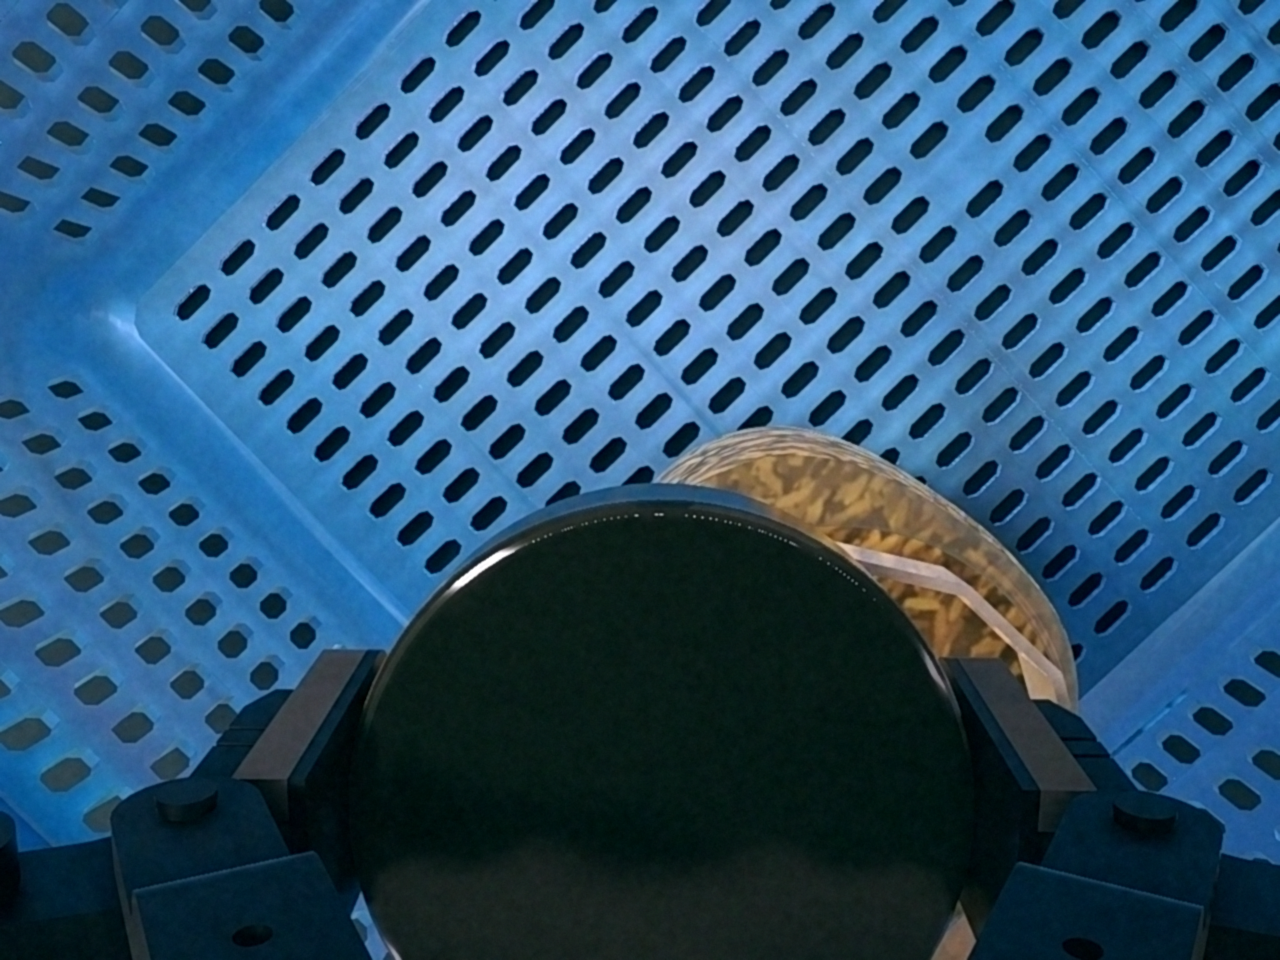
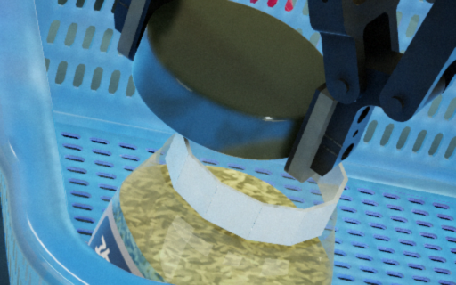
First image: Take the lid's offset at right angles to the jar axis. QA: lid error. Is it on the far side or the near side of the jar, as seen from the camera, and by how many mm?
Near side, 11.4 mm
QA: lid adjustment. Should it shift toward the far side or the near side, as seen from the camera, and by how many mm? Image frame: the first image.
Far side, 11.4 mm
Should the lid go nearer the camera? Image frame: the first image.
No
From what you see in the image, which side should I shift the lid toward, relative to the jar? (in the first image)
The right
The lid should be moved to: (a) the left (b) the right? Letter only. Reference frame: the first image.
b
